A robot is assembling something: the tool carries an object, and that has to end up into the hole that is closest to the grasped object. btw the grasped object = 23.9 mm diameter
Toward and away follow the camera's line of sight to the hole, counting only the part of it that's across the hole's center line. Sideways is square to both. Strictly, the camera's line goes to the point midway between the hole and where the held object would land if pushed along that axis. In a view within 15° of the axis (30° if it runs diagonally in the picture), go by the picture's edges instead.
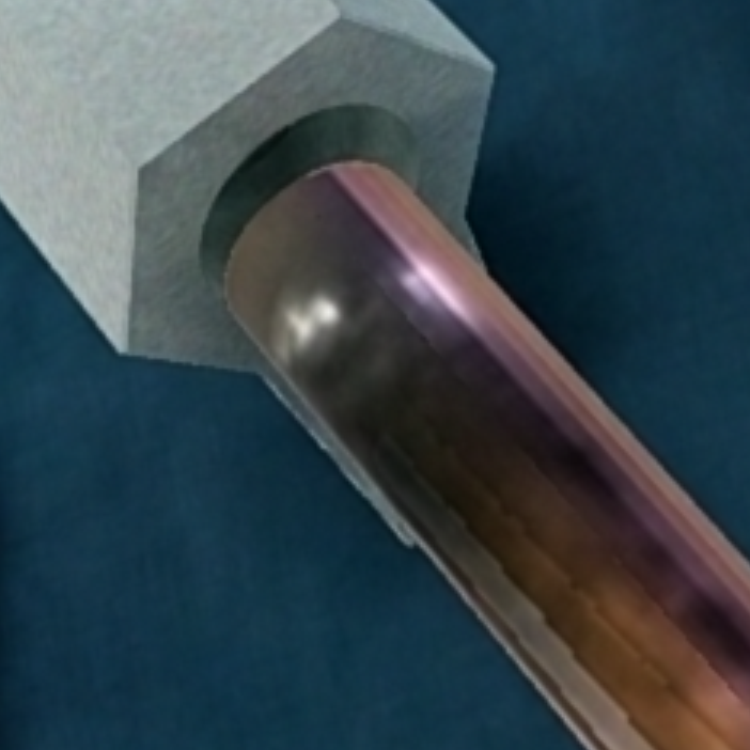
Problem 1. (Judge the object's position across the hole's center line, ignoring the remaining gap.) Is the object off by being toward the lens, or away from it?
Away from the lens, 1.8 mm.
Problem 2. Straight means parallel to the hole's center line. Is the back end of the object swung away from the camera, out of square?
Yes
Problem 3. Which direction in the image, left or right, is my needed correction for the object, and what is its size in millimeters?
Right, 2.3 mm
